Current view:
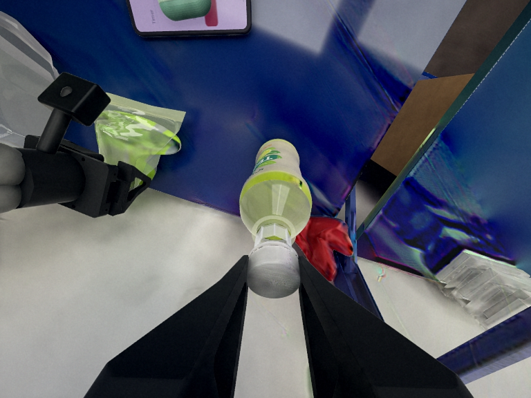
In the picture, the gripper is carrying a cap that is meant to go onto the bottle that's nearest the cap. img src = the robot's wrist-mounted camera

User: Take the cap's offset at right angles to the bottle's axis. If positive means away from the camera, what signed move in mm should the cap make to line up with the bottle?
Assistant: -2 mm
